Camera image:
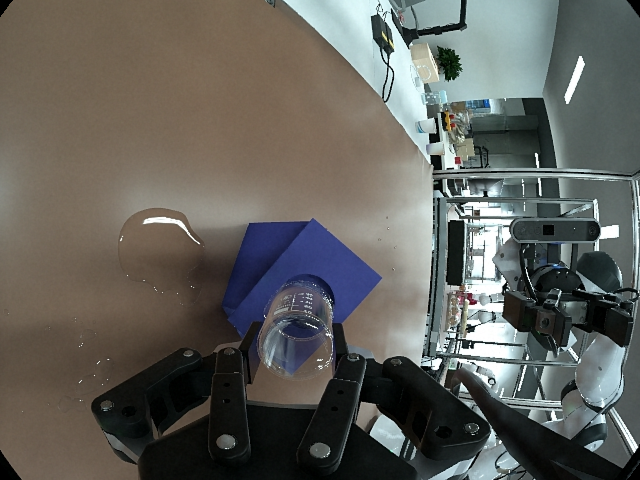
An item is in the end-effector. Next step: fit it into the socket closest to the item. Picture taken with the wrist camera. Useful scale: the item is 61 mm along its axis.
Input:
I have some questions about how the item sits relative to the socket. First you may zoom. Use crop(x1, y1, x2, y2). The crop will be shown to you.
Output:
crop(260, 250, 380, 370)
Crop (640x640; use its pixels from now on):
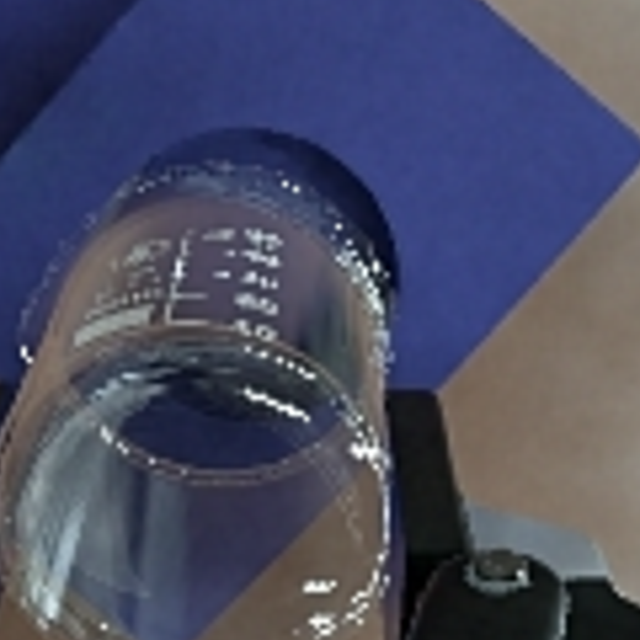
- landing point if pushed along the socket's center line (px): (234,275)
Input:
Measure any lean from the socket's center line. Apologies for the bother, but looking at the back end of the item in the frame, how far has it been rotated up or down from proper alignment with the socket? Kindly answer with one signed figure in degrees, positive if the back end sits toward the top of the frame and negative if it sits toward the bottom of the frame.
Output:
-8°
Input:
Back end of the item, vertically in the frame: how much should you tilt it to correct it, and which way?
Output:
8°, up
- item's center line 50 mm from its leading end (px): (175,496)
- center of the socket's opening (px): (233,275)
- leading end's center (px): (205,325)
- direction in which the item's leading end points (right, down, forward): [-0.01, -0.12, 0.99]
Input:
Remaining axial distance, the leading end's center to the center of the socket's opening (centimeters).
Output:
Hard to tell from nearly end-on: about 1.90 to 4.30 cm. A side view would settle it.
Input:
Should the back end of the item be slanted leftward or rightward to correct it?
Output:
It should be slanted leftward.
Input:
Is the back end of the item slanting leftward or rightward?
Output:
It slants rightward.
